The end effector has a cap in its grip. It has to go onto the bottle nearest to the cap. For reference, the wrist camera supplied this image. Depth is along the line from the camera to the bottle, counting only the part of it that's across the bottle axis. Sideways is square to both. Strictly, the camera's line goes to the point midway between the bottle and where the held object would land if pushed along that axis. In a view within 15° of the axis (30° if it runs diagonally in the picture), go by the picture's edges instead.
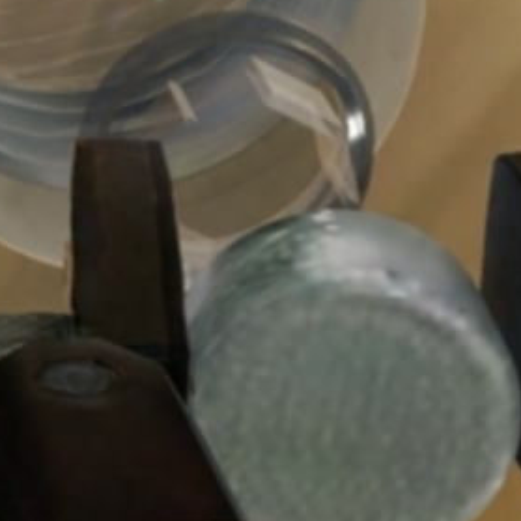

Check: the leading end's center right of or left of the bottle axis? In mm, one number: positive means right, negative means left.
-0.3
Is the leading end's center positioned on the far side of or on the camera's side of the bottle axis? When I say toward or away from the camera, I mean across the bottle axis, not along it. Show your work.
Leading end at [328, 355], bottle at [250, 196]
Gap along the axis ≈ 30.5 mm
Pushed straight on, it lands at [234, 172]
Its miss has a component of 28.6 px towards the camera
Scale that way ≈ 9.36 px/mm
Offset = 28.6 / 9.36 = 3.1 mm
Answer: Camera's side
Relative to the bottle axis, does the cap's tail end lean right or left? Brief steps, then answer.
Leading end at [328, 355]
10 mm back along its center line: [353, 432]
If it were straight, that would be at [367, 429]
The difference has a component of 13.4 px left
At about 13.47 px/mm, that's 13.4 / 13.47 = 1.0 mm
Its tail end leans asin(1.0 / 10) = 6° that way, so its leading end points right
Answer: Left
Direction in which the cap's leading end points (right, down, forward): [-0.03, -0.35, 0.94]
